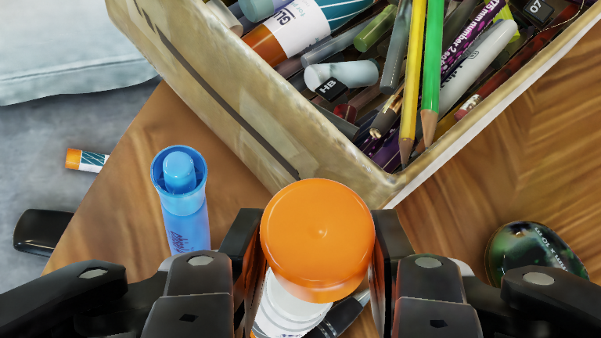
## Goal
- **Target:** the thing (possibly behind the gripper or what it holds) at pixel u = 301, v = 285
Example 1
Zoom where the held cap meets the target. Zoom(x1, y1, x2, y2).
zoom(260, 158, 440, 338)
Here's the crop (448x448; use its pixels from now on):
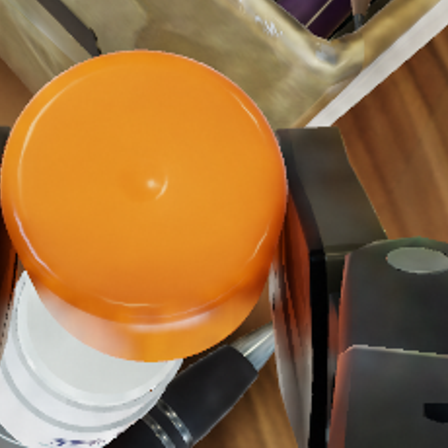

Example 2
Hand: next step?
Swing the held cap's upper end 10° right, pivoting on its bottom. Move the held cap 2.3 mm down in the image. Then guide it straight on.

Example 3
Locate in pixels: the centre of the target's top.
[102, 316]

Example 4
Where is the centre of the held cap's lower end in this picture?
[147, 238]

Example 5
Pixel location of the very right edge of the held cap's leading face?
[271, 238]

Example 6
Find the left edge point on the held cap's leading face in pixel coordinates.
[23, 238]

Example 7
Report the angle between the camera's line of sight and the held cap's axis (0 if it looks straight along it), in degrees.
13°

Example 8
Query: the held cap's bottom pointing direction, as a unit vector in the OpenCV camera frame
[0.03, 0.37, 0.93]

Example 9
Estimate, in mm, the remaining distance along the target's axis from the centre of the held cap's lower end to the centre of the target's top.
Hard to tell when looking along the axis: roughly 21 to 40 mm. A side view would help.

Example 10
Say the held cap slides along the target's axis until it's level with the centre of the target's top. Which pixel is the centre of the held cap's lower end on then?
[102, 299]

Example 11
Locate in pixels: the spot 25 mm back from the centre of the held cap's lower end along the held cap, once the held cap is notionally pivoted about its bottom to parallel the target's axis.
[194, 174]
